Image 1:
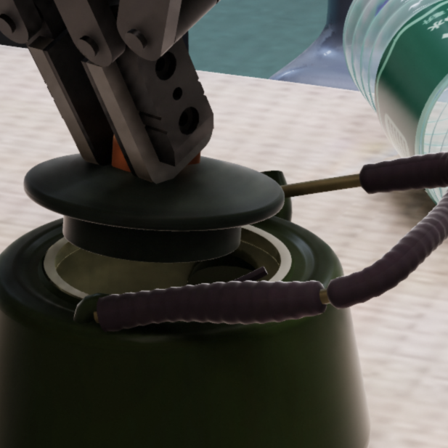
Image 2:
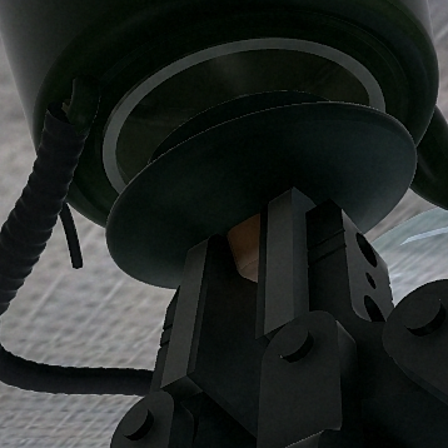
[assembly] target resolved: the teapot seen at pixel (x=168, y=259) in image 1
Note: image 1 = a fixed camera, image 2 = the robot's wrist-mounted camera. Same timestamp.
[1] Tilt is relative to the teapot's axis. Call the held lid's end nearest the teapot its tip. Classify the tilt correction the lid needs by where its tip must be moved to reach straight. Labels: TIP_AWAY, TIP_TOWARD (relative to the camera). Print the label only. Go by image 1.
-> TIP_AWAY

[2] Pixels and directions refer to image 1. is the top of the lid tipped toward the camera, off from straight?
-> no

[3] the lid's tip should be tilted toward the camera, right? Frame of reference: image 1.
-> no

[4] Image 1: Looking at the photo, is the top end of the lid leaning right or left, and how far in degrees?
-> Right, 4°

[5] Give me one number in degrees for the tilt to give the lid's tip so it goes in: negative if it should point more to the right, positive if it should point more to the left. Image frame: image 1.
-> -4°

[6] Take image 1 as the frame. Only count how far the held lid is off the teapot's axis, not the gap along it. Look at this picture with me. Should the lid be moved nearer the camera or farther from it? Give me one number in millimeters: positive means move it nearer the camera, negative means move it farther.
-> -1.7 mm

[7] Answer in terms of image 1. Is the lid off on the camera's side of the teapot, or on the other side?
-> the camera's side

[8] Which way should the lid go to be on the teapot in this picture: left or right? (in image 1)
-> right
